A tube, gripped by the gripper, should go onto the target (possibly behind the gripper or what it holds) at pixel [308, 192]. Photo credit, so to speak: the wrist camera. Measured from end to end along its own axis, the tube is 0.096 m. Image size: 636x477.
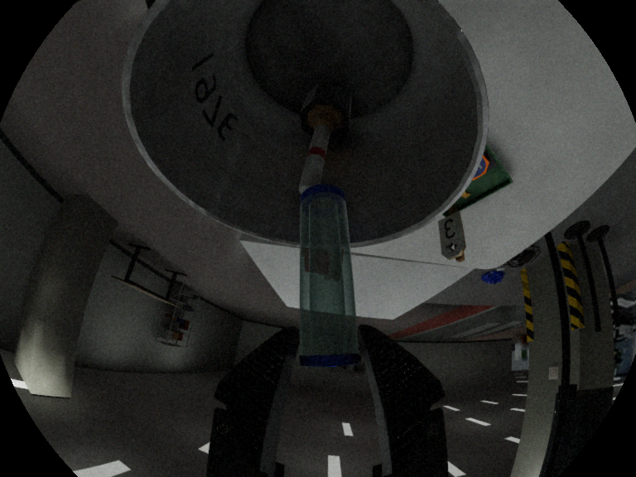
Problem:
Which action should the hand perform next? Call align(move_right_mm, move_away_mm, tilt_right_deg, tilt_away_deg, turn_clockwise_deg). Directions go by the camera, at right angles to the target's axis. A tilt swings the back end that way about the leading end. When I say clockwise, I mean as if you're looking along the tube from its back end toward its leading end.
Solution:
align(-9.9, 0.2, -10, 2, 0)
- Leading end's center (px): [322, 198]
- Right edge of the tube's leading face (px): [344, 200]
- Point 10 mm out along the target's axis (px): [305, 204]
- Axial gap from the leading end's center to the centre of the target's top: 3.0 mm
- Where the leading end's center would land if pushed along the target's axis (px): [323, 195]
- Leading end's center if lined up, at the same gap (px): [307, 195]
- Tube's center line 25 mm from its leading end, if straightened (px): [316, 233]
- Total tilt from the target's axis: 10°
